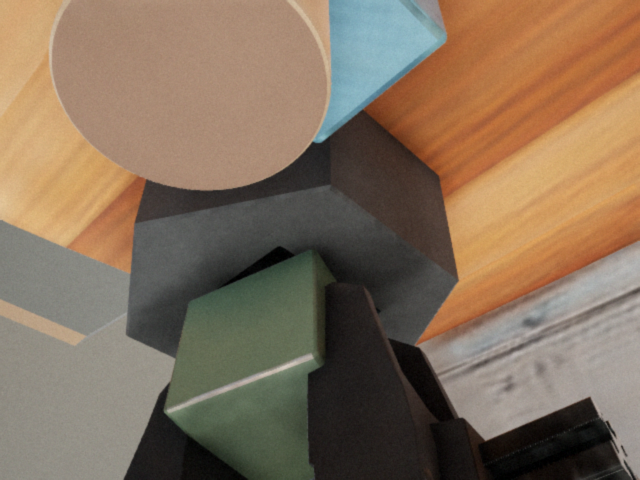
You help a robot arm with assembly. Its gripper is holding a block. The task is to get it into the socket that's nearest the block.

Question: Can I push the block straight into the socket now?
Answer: Not yet. Tilt the block's rear end 12 deg away from the camera, pivoting on its leading end. Roll it 18 deg counterclockwise, as seen from its rear end. Shift the block 0.6 mm left and 2.5 mm away from the camera. Then slide it straight in.
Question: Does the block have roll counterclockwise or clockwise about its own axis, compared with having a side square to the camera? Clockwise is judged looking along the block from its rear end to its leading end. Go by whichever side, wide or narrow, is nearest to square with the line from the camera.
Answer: Counterclockwise
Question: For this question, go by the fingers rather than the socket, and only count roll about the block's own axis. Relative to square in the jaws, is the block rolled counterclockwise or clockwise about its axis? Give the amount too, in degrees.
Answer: Clockwise, 8 deg
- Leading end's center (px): (285, 321)
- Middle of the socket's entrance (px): (283, 311)
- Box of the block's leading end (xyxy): [187, 245, 378, 386]
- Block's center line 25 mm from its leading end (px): (282, 418)
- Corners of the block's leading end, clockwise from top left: (187, 300), (315, 245), (378, 341), (261, 386)
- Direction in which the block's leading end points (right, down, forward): [-0.02, -0.58, 0.81]
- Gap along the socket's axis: 4.5 mm
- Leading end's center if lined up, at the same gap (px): (282, 328)
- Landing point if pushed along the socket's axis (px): (286, 304)
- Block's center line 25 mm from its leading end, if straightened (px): (280, 434)
